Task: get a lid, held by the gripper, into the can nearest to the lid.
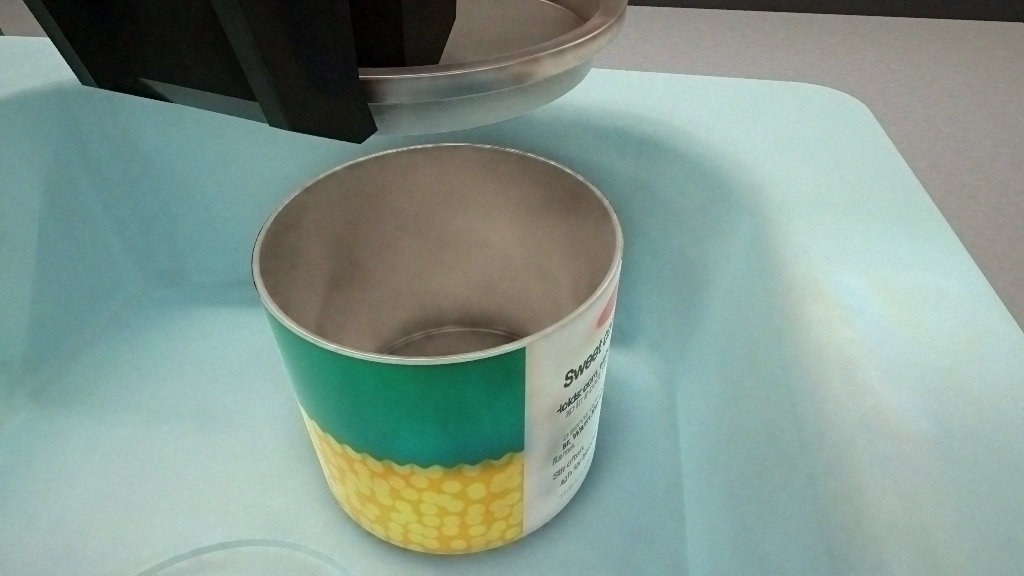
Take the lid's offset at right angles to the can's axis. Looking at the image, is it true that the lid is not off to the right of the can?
Yes

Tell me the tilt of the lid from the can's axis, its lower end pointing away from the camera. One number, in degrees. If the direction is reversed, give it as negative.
1

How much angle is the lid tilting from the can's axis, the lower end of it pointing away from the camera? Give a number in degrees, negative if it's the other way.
1

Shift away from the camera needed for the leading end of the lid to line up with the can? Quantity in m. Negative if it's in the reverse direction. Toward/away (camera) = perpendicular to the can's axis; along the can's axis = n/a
-0.0112

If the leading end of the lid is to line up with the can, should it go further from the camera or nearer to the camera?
Nearer
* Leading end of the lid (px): (416,51)
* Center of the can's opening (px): (440,227)
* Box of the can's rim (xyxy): [259, 145, 616, 354]
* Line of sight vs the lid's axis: 70 deg
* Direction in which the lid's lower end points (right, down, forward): [0.01, 0.75, 0.66]
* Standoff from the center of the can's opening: 0.0250 m
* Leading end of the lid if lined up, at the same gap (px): (426,79)
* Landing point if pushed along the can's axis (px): (431,192)
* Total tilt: 1 deg
